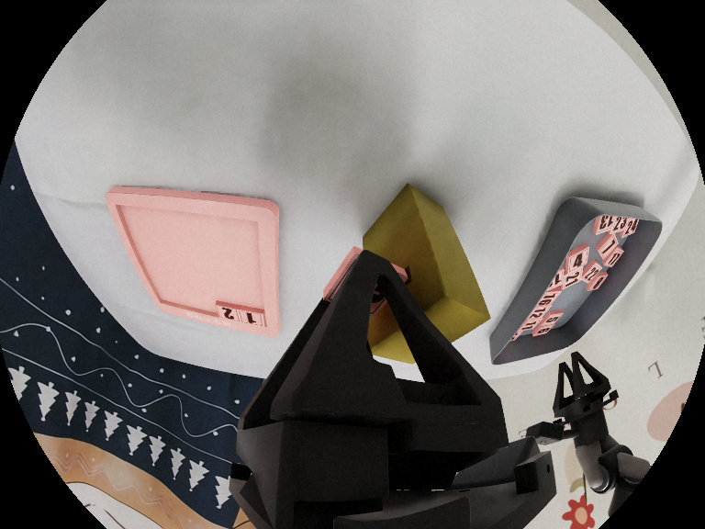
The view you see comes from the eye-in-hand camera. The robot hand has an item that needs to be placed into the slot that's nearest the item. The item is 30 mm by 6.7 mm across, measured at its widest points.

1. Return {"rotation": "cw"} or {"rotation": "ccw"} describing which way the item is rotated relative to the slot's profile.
{"rotation": "ccw"}
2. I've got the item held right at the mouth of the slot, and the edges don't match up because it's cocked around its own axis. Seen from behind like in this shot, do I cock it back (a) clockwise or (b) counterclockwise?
a
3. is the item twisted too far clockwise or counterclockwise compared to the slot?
counterclockwise
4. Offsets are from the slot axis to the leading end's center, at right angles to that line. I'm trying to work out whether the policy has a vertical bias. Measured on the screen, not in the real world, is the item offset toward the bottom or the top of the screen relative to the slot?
Bottom
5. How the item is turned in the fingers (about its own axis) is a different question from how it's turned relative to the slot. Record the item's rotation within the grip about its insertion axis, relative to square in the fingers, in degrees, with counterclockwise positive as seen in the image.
+11°
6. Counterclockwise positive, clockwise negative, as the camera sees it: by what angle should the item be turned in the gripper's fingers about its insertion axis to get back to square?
-11°
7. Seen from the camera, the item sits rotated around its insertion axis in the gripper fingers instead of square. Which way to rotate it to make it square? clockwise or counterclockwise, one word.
clockwise
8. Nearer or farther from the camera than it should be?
nearer
